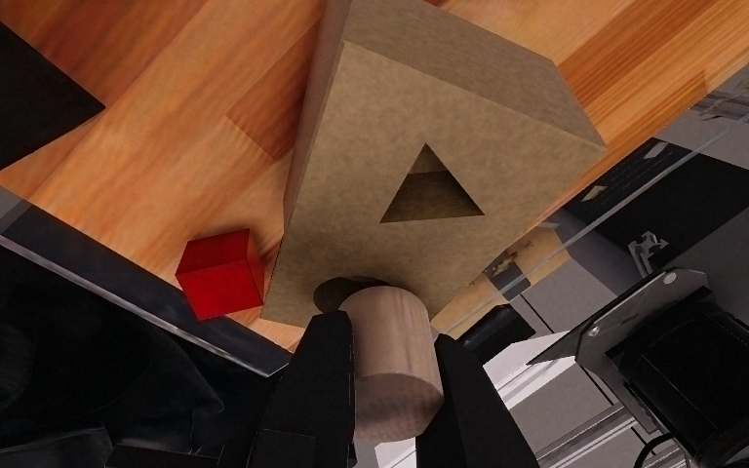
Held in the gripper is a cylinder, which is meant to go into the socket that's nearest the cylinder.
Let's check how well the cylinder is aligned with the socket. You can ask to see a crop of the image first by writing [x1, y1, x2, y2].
[260, 188, 540, 468]
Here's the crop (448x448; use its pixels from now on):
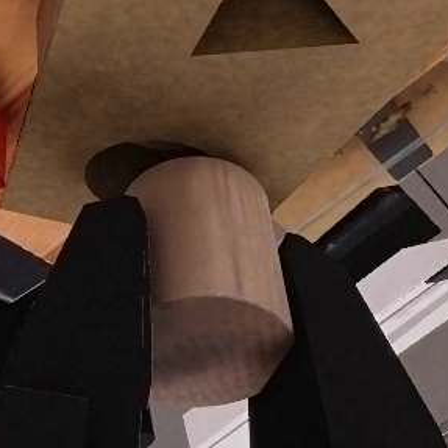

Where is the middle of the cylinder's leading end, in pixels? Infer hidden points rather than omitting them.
(194, 212)

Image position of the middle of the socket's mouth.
(156, 182)

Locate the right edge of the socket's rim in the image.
(229, 187)

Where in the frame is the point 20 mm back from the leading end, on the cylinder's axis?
(198, 300)

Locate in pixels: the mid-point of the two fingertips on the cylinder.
(197, 258)

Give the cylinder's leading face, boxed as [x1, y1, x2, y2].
[121, 155, 268, 262]

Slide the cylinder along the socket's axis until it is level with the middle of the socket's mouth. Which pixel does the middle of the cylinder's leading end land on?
(195, 183)

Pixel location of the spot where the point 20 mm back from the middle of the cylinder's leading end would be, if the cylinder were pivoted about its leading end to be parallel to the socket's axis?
(190, 317)

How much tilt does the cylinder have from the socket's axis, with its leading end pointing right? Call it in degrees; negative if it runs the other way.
-3.0

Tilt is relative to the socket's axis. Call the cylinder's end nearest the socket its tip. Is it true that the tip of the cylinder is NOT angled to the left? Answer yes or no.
no

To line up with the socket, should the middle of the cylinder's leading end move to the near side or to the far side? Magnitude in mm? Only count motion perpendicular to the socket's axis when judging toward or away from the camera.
0.6 mm to the far side

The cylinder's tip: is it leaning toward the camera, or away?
away
